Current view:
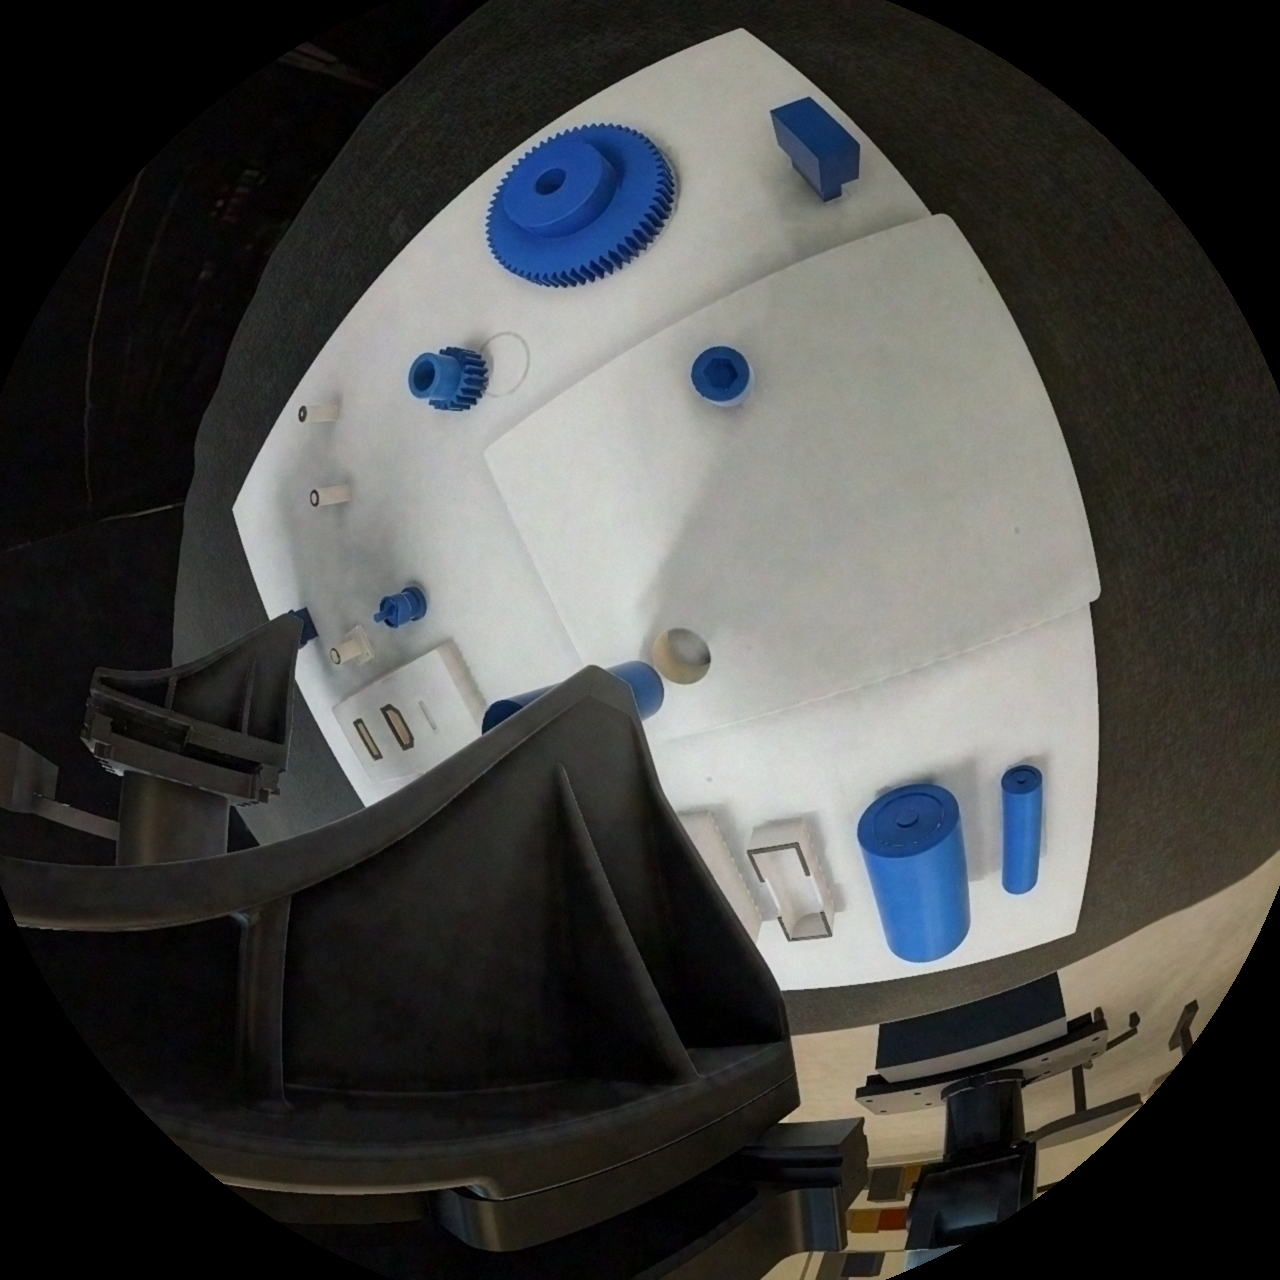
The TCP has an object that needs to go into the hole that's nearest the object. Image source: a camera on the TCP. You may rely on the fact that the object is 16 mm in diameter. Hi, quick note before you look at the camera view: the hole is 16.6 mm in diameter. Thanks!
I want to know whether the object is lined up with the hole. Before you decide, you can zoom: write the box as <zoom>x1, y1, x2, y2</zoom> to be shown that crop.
<zoom>560, 550, 740, 730</zoom>
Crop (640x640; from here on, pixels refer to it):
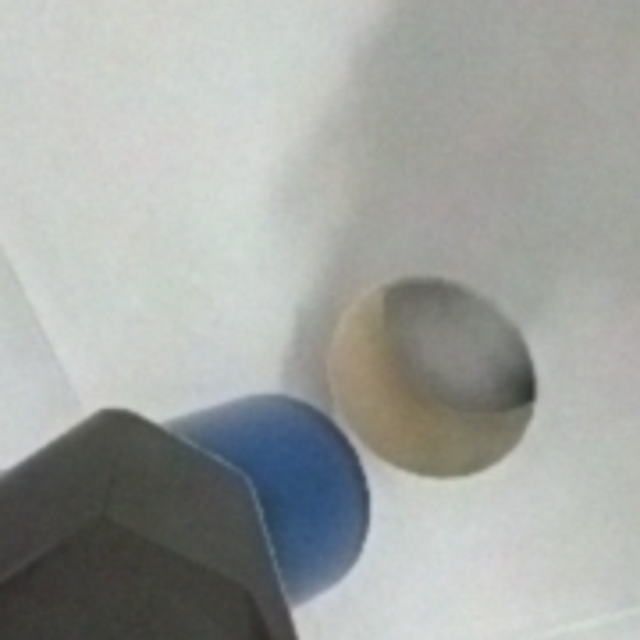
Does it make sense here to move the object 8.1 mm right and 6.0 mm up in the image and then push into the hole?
No. Tilt the object's rear end 7 deg right and 12 deg down in the image, pivoting on its leading end. Then make that move, and slide it straight in.
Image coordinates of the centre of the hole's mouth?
(430, 380)
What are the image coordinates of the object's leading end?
(276, 497)
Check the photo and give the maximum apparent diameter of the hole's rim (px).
214
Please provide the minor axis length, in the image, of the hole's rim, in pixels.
190
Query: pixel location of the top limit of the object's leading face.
(287, 393)
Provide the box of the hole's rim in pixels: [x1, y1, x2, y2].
[330, 278, 534, 478]
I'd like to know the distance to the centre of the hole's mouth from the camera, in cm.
13.2 cm
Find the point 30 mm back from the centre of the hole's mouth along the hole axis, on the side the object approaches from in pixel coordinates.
(293, 552)
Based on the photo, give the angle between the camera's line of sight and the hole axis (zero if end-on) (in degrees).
27
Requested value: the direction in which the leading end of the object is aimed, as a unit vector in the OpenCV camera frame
[0.47, -0.11, 0.88]
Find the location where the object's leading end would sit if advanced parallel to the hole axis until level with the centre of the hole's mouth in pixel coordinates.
(331, 434)
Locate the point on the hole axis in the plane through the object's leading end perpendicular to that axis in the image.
(381, 441)
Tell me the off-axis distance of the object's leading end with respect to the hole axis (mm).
10.1
